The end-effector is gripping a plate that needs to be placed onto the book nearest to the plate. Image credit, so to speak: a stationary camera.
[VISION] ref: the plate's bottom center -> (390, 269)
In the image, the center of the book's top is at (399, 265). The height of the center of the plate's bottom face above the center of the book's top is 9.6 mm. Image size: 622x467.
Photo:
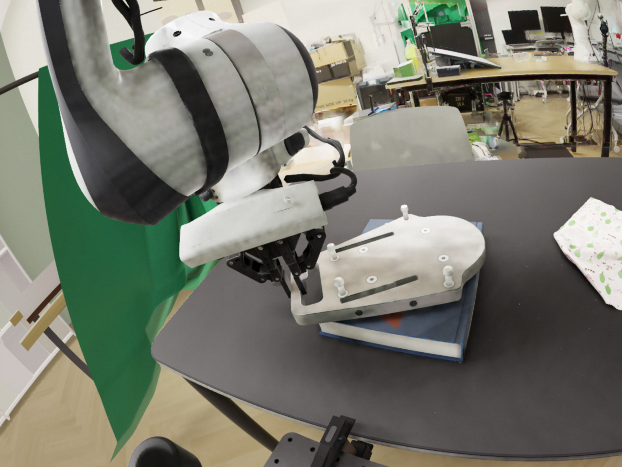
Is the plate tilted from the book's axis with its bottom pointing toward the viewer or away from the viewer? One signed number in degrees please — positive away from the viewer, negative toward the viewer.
-1
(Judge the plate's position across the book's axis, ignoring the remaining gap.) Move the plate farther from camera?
Yes
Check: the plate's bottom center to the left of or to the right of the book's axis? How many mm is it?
Left, 14.1 mm
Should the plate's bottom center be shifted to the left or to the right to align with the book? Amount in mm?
Right, 14.1 mm
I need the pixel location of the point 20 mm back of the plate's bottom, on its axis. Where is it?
(388, 258)
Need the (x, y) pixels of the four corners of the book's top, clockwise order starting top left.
(370, 218), (469, 221), (444, 340), (309, 316)
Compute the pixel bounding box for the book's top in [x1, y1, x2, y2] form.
[309, 218, 469, 340]
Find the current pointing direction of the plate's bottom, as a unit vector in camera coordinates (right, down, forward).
[0.31, 0.81, 0.49]
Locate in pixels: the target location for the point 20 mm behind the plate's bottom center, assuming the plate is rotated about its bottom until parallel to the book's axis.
(388, 259)
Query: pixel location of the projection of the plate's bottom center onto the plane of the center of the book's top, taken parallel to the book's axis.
(391, 274)
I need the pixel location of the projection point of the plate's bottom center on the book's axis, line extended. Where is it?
(398, 260)
